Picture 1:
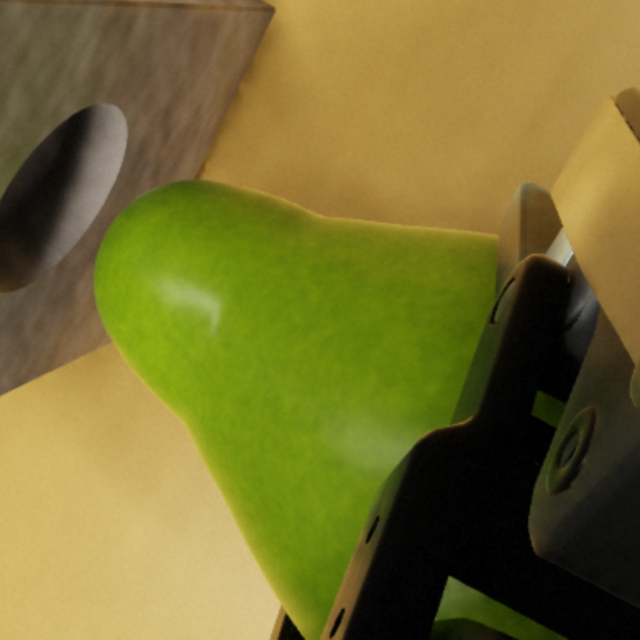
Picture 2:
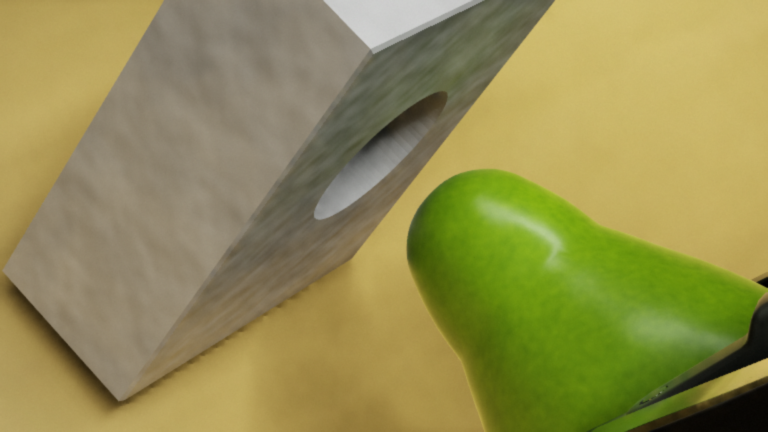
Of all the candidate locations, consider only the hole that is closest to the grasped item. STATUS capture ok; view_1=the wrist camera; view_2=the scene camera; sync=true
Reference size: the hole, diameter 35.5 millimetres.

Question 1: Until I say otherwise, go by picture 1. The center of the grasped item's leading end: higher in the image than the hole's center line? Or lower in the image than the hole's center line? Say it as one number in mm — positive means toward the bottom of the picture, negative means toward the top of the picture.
-1.6
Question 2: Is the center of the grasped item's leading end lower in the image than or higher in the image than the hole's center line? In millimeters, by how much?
higher, 1.6 mm
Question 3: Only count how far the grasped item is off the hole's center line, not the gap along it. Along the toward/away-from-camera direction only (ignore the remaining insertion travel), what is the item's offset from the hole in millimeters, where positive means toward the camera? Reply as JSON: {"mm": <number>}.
{"mm": 1.8}
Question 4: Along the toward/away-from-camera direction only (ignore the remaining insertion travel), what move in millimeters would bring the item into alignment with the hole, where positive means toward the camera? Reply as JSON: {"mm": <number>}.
{"mm": -1.8}
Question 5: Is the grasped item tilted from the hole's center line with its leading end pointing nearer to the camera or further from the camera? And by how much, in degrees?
further, 1 degree
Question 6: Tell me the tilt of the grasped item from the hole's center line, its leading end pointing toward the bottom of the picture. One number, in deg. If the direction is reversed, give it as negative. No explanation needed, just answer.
0
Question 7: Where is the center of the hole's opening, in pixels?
(57, 199)
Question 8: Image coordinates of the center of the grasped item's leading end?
(120, 229)
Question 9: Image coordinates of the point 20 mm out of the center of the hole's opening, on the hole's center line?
(155, 264)
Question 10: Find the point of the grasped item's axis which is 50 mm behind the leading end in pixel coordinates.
(388, 408)
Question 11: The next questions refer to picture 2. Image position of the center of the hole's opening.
(381, 156)
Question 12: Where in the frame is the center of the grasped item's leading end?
(433, 194)
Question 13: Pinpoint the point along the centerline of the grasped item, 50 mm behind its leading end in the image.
(615, 379)
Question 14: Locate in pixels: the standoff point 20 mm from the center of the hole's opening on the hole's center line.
(451, 229)
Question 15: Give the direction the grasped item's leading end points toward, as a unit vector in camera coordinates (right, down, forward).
[-0.69, -0.70, 0.19]
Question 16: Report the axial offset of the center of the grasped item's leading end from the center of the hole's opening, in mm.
12.5 mm
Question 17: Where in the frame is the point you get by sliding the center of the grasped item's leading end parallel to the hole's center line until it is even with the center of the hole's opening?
(390, 149)
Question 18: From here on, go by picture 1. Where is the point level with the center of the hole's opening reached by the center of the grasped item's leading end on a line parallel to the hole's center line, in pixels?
(59, 188)
